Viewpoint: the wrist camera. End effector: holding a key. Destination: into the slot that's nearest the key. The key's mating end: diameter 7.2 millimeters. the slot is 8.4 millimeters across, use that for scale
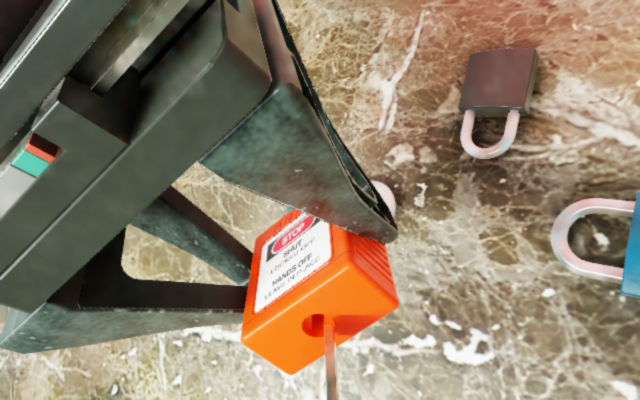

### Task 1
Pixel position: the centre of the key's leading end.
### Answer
[329, 327]
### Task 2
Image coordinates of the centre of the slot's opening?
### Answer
[318, 325]
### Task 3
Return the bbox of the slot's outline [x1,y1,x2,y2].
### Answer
[301, 313, 334, 337]
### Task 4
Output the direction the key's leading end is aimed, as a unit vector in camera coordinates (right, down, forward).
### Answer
[-0.02, -0.46, 0.89]
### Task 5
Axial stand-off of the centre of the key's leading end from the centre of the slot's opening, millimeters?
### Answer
1.1 mm
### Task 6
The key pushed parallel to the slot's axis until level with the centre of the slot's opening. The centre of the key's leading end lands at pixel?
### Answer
[329, 323]
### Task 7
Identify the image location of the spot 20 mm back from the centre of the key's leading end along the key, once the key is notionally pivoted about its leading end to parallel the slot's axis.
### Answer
[333, 396]
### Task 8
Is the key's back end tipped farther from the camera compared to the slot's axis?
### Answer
no
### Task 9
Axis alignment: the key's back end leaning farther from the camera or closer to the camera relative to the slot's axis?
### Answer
closer
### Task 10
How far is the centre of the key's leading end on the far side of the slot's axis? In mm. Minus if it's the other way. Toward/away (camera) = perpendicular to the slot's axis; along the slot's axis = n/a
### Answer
-0.5
